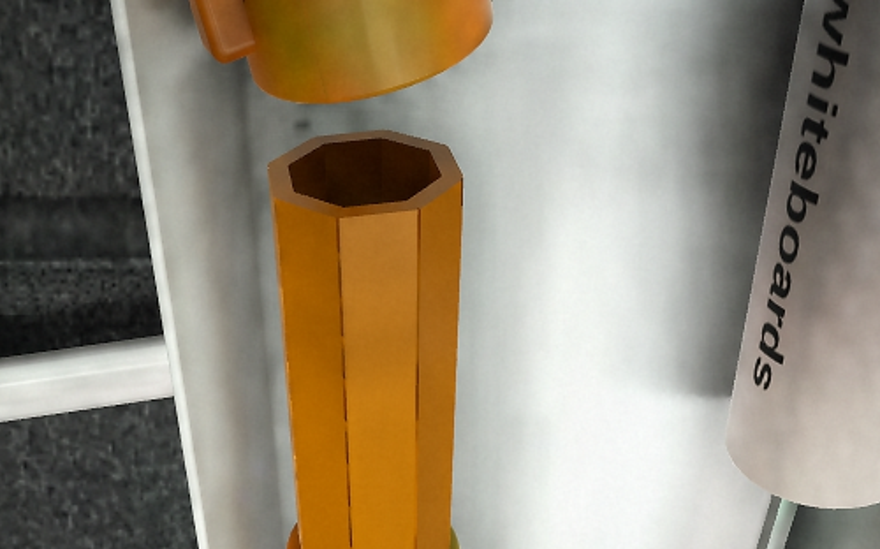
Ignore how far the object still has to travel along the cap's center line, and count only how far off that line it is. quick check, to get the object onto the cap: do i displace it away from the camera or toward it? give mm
away from the camera, 3 mm
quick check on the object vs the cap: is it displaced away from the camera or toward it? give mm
toward the camera, 3 mm
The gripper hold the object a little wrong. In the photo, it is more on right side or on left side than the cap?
Left side
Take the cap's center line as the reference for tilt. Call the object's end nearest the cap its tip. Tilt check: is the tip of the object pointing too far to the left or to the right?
right
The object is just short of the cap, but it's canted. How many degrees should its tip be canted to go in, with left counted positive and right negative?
+11°
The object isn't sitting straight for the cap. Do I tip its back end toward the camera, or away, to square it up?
Away
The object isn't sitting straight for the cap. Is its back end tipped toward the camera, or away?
Toward
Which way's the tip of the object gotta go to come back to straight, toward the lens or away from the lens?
Toward
